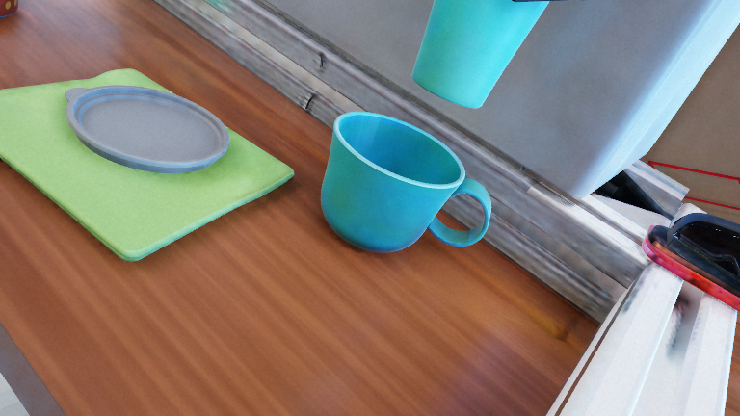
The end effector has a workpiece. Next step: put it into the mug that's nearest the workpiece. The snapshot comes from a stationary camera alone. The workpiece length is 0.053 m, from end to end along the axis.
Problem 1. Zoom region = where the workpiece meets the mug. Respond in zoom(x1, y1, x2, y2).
zoom(280, 0, 600, 320)
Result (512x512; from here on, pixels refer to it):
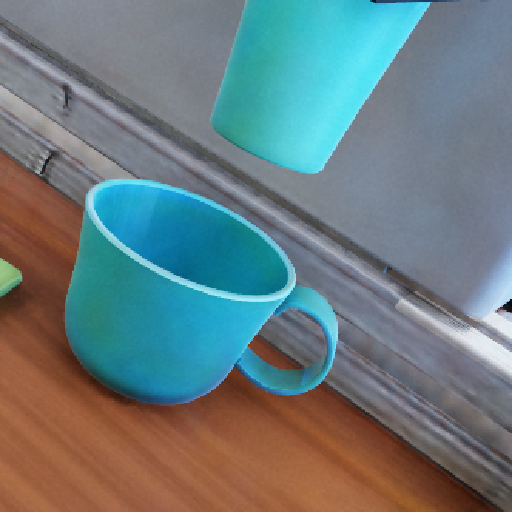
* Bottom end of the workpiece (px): (264, 146)
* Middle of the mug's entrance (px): (193, 233)
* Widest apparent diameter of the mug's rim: 212 px
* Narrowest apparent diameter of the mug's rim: 80 px
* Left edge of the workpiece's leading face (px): (208, 121)
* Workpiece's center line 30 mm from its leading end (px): (319, 27)
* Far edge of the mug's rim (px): (209, 201)
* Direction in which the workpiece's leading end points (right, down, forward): [-0.36, 0.82, 0.44]
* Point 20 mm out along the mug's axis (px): (224, 164)
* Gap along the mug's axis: 28 mm
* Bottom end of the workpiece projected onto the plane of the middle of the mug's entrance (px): (219, 243)
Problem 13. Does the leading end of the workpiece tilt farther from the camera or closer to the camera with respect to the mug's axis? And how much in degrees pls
Closer, 3°
